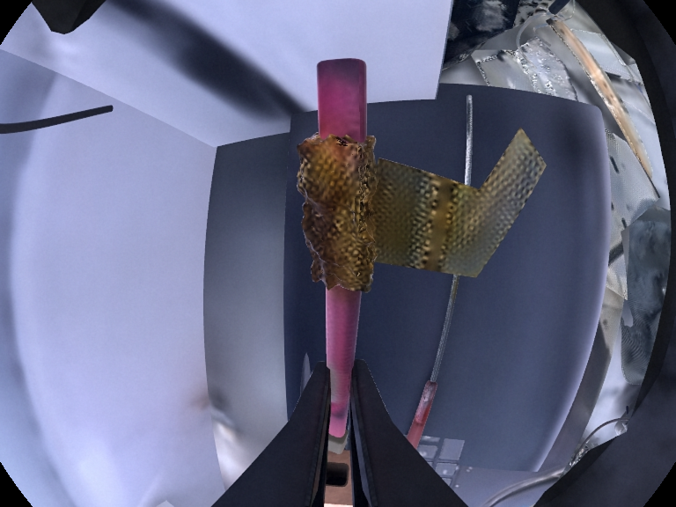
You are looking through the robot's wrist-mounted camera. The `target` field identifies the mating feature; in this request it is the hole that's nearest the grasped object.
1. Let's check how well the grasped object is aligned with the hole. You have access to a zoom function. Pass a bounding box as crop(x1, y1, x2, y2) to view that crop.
crop(280, 407, 380, 507)
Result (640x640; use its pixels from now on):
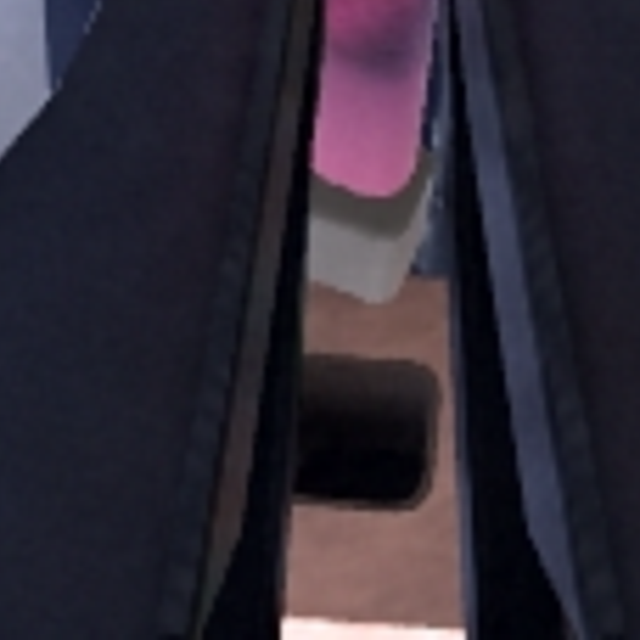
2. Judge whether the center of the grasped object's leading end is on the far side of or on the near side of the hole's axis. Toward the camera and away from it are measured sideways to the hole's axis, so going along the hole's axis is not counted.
far side
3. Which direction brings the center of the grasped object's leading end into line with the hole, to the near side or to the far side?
near side
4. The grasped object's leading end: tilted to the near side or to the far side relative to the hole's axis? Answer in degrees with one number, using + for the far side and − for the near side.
5
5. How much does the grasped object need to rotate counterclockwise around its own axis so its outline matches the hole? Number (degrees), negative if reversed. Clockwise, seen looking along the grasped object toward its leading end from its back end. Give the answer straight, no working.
18
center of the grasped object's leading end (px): [360, 249]
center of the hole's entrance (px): [346, 431]
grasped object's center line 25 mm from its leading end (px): [363, 167]
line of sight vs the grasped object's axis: 17°
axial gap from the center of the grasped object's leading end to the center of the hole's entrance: 16.6 mm
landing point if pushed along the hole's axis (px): [367, 304]
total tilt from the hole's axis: 6°
